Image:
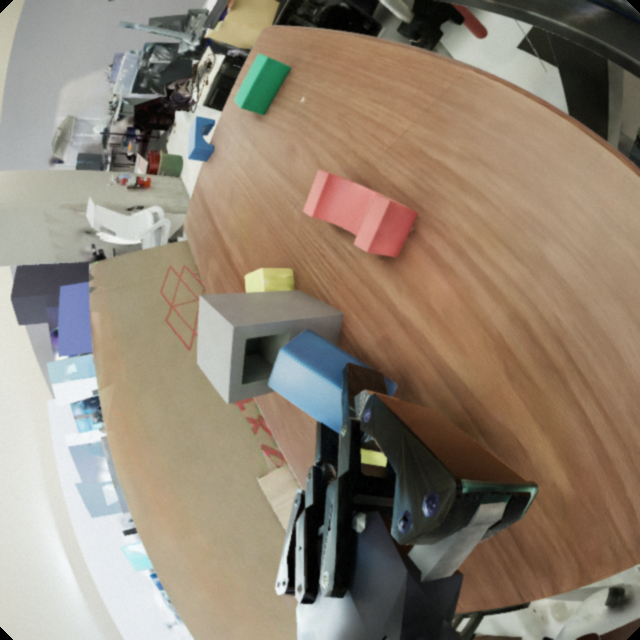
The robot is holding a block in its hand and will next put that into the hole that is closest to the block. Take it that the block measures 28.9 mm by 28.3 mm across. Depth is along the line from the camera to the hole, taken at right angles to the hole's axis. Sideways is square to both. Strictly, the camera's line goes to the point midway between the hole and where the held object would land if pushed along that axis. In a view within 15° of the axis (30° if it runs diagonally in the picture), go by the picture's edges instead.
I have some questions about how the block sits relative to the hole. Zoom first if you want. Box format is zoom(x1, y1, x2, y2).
zoom(200, 270, 380, 450)
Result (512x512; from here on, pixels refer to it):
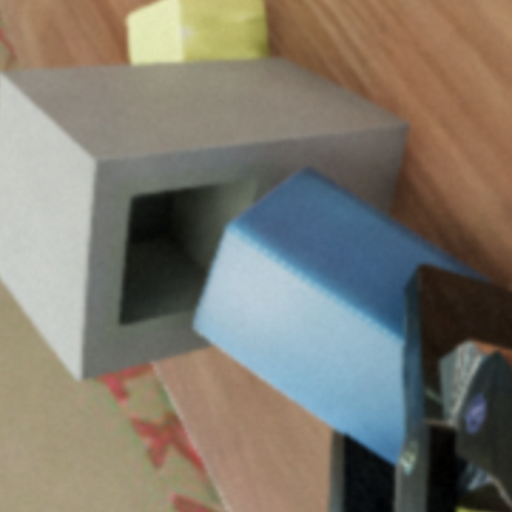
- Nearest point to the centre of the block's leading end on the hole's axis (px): (219, 278)
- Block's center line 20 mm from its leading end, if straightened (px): (312, 294)

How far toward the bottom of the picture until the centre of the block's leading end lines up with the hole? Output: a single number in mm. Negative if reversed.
+8.9

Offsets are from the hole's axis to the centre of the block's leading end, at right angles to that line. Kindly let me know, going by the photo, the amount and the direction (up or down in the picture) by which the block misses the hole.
Up, 8.9 mm
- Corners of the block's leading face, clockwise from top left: (224, 222), (306, 161), (266, 261), (189, 328)

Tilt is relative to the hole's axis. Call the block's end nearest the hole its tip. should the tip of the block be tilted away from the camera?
yes

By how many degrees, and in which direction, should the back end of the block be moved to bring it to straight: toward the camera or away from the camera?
27°, toward the camera
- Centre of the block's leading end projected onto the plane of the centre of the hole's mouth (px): (216, 218)
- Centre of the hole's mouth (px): (188, 251)
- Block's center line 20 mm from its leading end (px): (332, 300)
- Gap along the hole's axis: 11.3 mm
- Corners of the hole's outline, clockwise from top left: (130, 196), (258, 177), (238, 298), (118, 326)
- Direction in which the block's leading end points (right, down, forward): [-0.82, -0.51, 0.25]
